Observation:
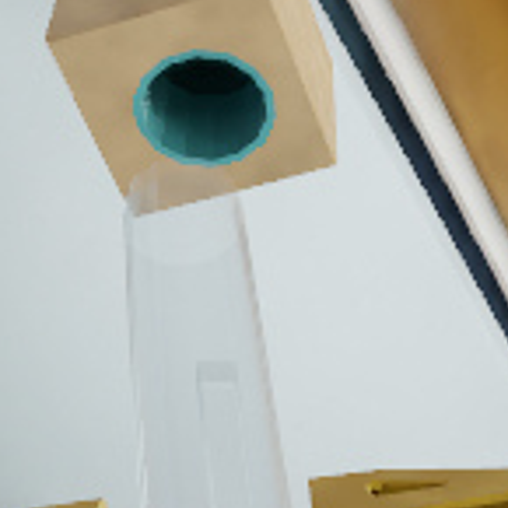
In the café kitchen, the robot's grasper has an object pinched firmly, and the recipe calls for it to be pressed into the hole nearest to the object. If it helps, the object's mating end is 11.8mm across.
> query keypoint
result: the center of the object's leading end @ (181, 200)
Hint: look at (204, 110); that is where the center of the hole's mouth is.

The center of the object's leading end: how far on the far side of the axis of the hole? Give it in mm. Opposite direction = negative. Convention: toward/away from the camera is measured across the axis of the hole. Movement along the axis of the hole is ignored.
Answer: 4.1
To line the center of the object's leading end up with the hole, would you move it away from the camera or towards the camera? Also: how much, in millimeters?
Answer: Towards, 4.1 mm
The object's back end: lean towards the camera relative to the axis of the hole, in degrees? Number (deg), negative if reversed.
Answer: -0.6
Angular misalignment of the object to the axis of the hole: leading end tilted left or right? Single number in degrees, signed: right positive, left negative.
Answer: -7.7
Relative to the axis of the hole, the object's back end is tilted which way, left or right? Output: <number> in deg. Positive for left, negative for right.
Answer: -7.7
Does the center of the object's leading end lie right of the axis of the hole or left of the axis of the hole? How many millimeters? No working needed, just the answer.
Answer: Left, 1.4 mm
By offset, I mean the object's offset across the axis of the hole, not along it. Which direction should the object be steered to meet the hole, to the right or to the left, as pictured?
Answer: It should be steered to the right.
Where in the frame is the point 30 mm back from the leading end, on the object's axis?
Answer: (207, 434)
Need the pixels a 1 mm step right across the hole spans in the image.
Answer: 9.9
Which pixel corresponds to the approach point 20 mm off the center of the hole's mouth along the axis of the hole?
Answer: (193, 237)
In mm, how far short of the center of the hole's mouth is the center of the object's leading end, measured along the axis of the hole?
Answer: 9.7 mm
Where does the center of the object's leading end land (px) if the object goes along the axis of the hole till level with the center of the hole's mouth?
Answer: (187, 141)
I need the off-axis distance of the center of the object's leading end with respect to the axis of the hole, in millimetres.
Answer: 4.3 mm
